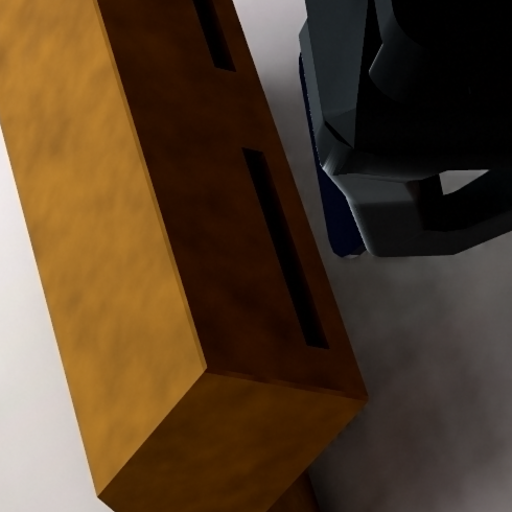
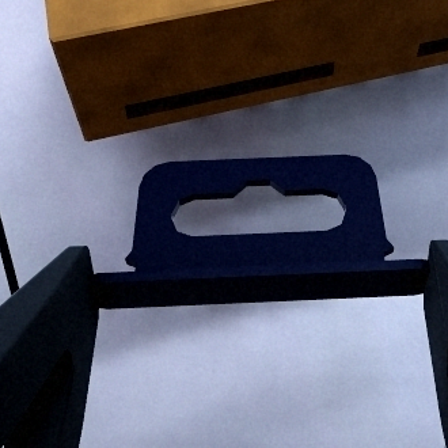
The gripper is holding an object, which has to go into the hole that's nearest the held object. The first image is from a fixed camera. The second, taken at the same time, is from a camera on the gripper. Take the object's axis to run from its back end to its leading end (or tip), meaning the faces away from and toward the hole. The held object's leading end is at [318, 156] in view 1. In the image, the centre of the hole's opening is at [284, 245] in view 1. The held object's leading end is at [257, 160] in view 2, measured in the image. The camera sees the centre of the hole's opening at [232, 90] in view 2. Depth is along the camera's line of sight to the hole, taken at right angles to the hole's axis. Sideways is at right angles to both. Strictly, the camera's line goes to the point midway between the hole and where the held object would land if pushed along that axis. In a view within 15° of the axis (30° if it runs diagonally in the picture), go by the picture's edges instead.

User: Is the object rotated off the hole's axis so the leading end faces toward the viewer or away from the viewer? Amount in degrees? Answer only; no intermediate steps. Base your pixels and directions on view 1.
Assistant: Away, 14°

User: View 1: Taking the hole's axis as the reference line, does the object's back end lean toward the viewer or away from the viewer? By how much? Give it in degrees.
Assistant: Toward, 14°

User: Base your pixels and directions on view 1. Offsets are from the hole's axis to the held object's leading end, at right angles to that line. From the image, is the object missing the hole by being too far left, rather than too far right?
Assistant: Yes

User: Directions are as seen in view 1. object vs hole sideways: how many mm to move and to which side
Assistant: 5.2 mm, right

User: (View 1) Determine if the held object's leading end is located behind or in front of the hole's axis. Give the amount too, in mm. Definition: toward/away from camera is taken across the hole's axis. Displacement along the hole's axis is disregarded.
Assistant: In front, 5.5 mm

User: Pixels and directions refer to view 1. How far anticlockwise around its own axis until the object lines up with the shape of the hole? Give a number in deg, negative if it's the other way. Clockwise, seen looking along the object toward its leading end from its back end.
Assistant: -1

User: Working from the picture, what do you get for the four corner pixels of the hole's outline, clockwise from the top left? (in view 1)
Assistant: [241, 147], [263, 152], [330, 349], [307, 345]

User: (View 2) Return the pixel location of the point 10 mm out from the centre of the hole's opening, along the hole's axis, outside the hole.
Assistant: [244, 129]

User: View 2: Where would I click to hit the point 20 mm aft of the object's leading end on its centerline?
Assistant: [260, 264]

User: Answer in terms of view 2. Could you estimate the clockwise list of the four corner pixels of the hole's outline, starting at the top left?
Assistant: [123, 106], [334, 61], [332, 75], [127, 119]

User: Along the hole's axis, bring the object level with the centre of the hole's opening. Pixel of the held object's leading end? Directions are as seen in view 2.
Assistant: [229, 67]

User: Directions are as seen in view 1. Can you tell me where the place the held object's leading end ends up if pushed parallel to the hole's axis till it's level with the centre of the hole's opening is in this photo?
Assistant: [248, 240]

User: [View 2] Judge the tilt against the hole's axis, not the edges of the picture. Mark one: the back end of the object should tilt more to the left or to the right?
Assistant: right

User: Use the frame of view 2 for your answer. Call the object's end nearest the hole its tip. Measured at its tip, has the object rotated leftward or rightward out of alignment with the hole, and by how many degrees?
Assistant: Rightward, 13°
